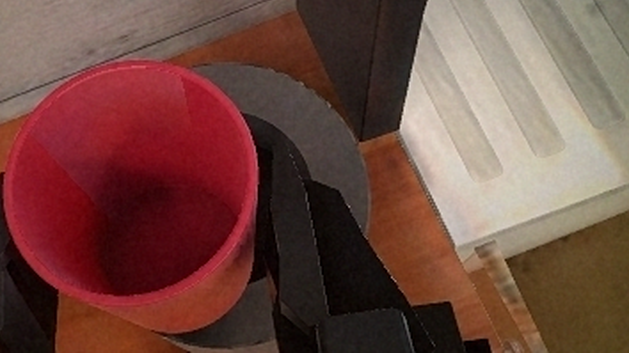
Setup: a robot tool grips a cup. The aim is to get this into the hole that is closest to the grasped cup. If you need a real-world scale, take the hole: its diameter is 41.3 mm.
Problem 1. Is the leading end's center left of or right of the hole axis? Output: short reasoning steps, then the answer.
Leading end at (176,254), hole at (222,196)
Gap along the axis ≈ 4.6 mm
Pushed straight in, it lands at (179,257)
Its miss has a component of 43.1 px left
Scale that way ≈ 4.41 px/mm
Offset = 43.1 / 4.41 = 9.8 mm
So: Left
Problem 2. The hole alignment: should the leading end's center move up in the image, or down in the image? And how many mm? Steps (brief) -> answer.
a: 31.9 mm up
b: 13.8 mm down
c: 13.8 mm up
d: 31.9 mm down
Leading end at (176,254), hole at (222,196)
Gap along the axis ≈ 4.6 mm
Pushed straight in, it lands at (179,257)
Its miss has a component of 60.5 px down in the image
Scale that way ≈ 4.38 px/mm
Offset = 60.5 / 4.38 = 13.8 mm
So: c
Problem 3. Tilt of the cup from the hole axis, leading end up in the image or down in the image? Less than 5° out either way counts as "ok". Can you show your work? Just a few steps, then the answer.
Leading end at (176,254)
50 mm back along its center line: (133,184)
If it were straight, that would be at (135,199)
The difference has a component of 15.9 px up in the image
At about 5.95 px/mm, that's 15.9 / 5.95 = 2.7 mm
Its top leans asin(2.7 / 50) = 3° that way, so its leading end points down in the image
So: ok
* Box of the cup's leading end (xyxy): [100, 179, 254, 333]
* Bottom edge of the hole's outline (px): (222,288)
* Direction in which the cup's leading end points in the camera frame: [0.11, 0.40, 0.91]
